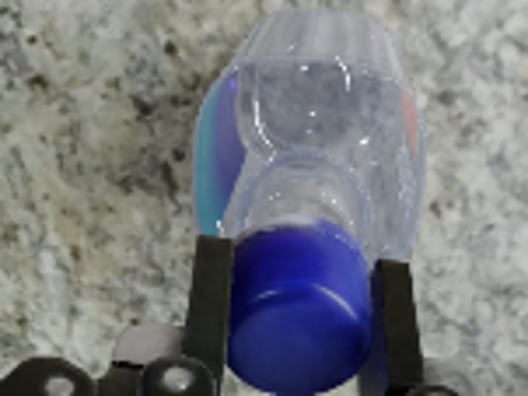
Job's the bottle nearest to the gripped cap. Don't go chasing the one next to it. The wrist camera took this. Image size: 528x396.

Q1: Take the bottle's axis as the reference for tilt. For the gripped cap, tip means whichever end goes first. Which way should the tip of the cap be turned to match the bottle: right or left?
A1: Right

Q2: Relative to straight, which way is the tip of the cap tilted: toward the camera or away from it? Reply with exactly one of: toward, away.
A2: toward

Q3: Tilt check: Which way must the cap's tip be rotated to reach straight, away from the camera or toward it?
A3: The tip must be rotated 15° away from the camera.

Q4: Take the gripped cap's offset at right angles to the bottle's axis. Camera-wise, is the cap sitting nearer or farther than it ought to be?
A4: farther

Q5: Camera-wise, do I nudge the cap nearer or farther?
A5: nearer

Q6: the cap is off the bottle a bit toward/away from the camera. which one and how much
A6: away, 2.2 mm
